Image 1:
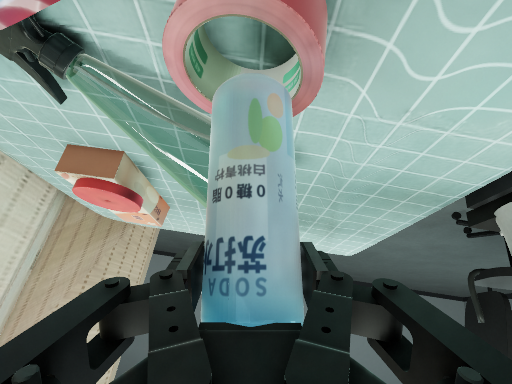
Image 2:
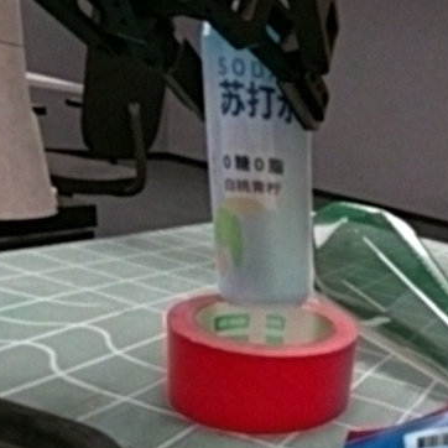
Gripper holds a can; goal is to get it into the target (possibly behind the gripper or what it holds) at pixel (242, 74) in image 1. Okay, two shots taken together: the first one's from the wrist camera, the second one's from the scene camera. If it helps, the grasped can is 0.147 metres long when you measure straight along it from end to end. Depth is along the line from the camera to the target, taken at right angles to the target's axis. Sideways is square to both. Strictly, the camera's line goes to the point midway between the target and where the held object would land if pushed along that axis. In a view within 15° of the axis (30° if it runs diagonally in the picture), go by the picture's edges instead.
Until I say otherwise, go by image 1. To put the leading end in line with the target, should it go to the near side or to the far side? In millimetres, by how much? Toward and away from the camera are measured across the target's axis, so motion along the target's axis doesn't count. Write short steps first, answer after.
Image 1: leading end at x=252, y=95, target at x=242, y=74
Image 2: leading end at x=267, y=303, target at x=268, y=320
Let g be the gap along the axis, d the offset away from image 1's camera, and s the offset to the right in image 1
s ≈ 8.8 mm
In image 1 it looks 10.7 mm out along the axis: 0.69 g + 0.72 d - 0.02 s = 10.7
In image 2 it looks 10.1 mm out along the axis: 0.94 g + 0.27 d + 0.21 s = 10.1
Solving: g = 6.1 mm, d = 9.2 mm
=> 9.2 mm to the near side

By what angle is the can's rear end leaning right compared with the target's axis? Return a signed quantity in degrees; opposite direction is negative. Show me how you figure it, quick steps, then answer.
Leading end at x=252, y=95
50 mm back along its center line: x=252, y=164
If it were straight, that would be at x=239, y=159
The difference has a component of 14.1 px right
At about 1.68 px/mm, that's 14.1 / 1.68 = 8.4 mm
Its rear end leans asin(8.4 / 50) = 10° that way, so its leading end points left
=> 10

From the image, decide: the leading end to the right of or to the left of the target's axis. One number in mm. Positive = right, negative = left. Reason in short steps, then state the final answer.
Leading end at x=252, y=95, target at x=242, y=74
Gap along the axis ≈ 6.1 mm
Pushed straight in, it lands at x=253, y=88
Its miss has a component of 13.6 px right
Scale that way ≈ 1.54 px/mm
Offset = 13.6 / 1.54 = 8.8 mm
=> 8.8

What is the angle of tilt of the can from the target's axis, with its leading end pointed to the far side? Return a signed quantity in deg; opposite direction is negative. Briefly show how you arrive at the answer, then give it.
Leading end at x=252, y=95
50 mm back along its center line: x=252, y=164
If it were straight, that would be at x=239, y=159
The difference has a component of 2.8 px to the far side
At about 0.84 px/mm, that's 2.8 / 0.84 = 3.3 mm
Its rear end leans asin(3.3 / 50) = 4° that way, so its leading end points to the near side
=> -4
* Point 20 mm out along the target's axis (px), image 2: x=270, y=287
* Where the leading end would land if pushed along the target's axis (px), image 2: x=266, y=312
